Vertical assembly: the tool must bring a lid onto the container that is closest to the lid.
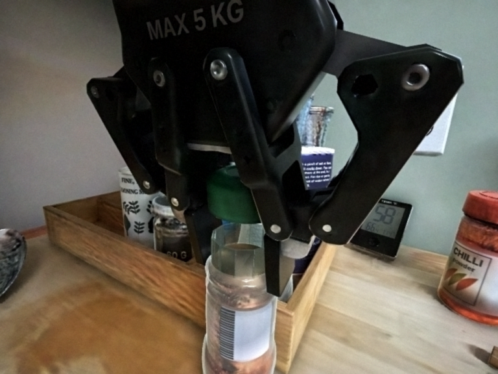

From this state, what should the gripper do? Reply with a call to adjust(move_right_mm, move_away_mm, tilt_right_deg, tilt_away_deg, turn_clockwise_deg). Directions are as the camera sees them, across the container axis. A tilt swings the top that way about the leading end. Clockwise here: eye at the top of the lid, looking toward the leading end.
adjust(-0.7, -2.6, 1, 5, 0)
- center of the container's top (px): (244, 234)
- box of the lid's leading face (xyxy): [208, 193, 284, 224]
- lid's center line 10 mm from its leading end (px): (247, 188)
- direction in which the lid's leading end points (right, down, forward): [-0.03, 0.94, 0.33]
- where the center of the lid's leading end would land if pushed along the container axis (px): (245, 232)
